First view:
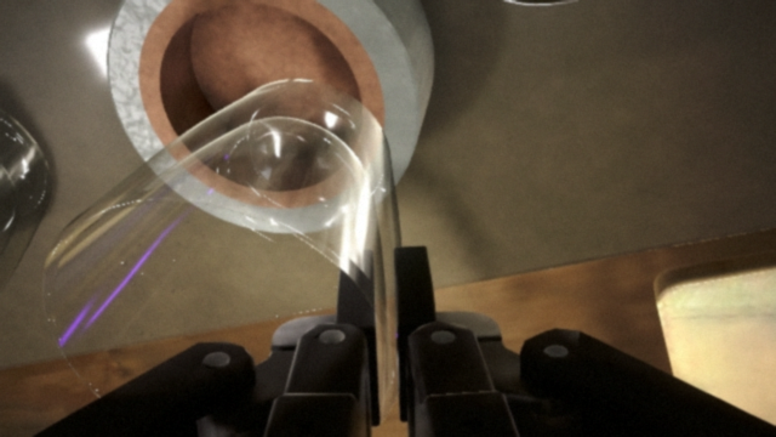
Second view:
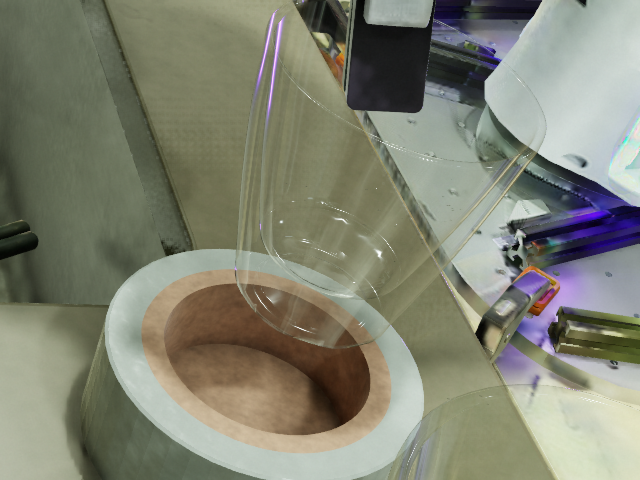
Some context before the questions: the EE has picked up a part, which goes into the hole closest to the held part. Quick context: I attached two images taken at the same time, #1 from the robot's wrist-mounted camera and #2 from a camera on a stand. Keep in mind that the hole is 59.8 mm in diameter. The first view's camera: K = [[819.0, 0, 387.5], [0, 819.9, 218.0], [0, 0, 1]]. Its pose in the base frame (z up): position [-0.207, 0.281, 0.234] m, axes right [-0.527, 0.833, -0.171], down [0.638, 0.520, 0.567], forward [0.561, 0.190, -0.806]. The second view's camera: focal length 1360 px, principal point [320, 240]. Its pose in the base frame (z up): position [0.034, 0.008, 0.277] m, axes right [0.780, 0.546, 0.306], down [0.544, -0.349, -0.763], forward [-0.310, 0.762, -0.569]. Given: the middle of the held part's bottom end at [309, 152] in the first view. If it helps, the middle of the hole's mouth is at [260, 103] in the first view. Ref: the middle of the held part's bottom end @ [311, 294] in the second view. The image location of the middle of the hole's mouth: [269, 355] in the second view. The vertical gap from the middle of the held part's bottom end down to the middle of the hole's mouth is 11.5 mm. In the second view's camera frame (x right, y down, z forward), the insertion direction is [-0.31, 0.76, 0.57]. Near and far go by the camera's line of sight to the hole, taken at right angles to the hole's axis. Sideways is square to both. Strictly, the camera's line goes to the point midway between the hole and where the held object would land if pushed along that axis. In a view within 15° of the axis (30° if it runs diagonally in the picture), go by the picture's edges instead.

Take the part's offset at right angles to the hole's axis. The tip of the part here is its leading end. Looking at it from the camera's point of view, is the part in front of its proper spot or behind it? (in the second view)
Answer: behind
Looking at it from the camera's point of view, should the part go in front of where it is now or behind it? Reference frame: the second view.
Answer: front
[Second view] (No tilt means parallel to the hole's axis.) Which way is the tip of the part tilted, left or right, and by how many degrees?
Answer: Left, 2 degrees
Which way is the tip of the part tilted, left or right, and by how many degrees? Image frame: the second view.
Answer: Left, 2 degrees
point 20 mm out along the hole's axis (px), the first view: [237, 137]
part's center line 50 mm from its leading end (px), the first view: [255, 268]
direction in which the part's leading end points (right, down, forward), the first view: [0.17, -0.60, 0.78]
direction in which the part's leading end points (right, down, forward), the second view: [-0.34, 0.75, 0.56]
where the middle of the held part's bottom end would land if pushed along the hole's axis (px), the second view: [299, 323]
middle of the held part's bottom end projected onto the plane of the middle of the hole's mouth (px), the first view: [318, 132]
